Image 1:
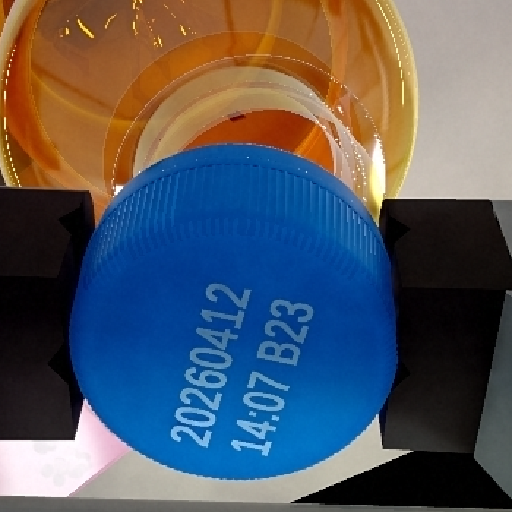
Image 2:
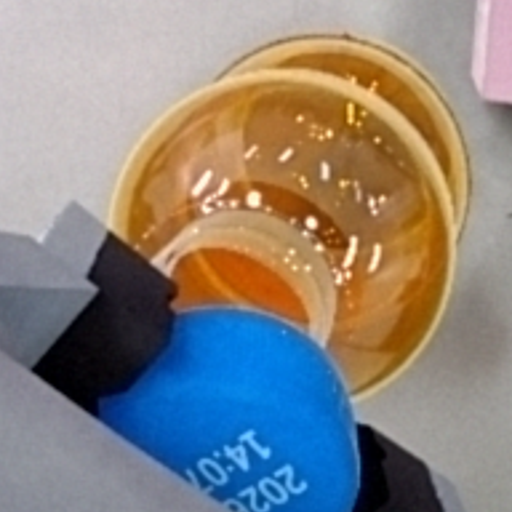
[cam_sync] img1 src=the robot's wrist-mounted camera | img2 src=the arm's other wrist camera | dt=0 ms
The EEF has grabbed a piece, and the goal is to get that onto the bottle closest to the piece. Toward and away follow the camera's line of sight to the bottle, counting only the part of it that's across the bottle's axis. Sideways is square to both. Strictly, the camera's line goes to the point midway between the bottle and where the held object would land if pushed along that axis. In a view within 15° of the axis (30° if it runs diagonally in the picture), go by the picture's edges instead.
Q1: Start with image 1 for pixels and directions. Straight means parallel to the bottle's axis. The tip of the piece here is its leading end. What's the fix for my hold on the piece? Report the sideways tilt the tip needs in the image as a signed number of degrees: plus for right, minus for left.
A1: -14°
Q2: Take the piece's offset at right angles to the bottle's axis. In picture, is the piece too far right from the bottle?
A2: No
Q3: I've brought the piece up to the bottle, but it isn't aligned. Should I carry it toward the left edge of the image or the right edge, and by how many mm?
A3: The right edge, 5 mm
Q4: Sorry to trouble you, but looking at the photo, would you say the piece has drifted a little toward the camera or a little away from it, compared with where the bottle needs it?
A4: toward
